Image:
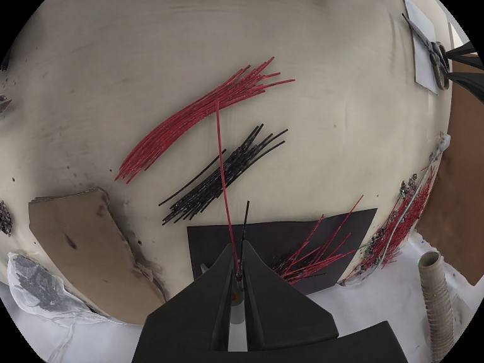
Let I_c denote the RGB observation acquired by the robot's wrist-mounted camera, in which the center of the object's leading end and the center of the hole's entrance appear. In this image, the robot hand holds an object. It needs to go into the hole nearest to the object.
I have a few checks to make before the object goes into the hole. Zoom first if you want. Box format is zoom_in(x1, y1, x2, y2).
zoom_in(200, 240, 300, 340)
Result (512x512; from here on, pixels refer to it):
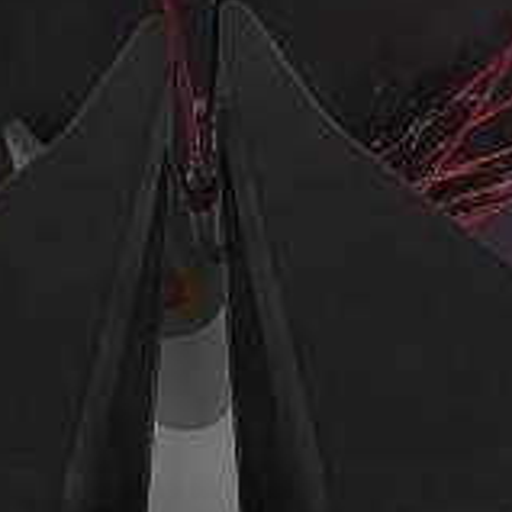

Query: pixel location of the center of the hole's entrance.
(167, 288)

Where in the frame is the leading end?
(208, 244)

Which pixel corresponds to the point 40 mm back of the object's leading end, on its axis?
(184, 49)

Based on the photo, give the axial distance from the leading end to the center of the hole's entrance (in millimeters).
0.4 mm

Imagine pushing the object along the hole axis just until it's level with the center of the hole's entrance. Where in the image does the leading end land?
(208, 245)

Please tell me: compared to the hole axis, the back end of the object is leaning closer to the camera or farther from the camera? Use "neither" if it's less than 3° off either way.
farther

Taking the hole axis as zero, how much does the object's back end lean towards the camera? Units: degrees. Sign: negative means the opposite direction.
-5

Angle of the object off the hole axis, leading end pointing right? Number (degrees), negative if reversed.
0

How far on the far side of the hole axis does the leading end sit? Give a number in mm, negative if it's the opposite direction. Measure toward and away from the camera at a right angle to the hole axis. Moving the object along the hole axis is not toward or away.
6.5

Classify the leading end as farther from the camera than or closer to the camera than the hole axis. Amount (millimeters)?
farther, 6.5 mm

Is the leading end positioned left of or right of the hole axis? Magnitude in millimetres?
right, 6.7 mm

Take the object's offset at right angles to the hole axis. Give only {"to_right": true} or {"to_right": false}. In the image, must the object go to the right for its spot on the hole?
{"to_right": false}
